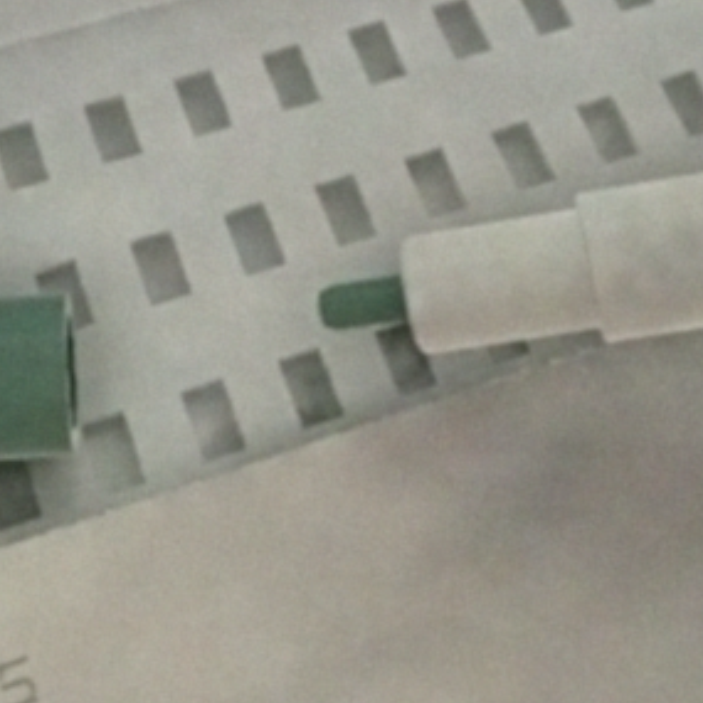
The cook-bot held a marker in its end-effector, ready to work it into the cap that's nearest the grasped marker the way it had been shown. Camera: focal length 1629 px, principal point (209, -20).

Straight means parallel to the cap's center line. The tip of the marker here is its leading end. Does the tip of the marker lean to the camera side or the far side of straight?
It leans to the far side, by 14°.

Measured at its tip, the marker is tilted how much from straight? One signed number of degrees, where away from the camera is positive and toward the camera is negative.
+14°

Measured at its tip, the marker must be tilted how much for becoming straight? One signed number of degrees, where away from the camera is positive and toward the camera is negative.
-14°

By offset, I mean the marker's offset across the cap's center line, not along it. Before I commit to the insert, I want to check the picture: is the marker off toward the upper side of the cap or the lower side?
It's off toward the upper side in the picture.

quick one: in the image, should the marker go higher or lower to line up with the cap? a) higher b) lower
b

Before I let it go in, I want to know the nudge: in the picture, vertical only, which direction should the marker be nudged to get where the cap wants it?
Down

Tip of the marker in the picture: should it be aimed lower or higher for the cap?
higher
